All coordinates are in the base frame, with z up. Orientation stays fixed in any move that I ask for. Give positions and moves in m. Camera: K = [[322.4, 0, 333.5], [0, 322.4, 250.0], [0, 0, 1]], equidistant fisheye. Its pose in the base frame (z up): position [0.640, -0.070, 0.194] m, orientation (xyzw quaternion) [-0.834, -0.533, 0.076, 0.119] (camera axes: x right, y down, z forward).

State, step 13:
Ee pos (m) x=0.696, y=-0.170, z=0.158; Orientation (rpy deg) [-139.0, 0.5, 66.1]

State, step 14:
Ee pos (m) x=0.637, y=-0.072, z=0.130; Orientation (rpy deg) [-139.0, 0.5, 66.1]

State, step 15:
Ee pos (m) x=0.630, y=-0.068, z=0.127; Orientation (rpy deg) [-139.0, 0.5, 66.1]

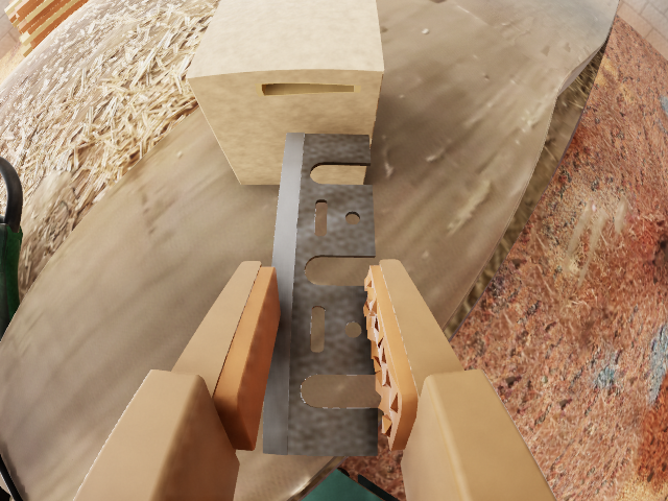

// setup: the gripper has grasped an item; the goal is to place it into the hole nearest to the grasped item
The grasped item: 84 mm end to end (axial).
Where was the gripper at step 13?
x=0.696, y=-0.170, z=0.158
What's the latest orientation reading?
[-139.0, 0.5, 66.1]
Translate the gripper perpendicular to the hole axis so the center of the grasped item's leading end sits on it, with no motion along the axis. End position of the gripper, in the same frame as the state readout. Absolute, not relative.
x=0.627, y=-0.073, z=0.137
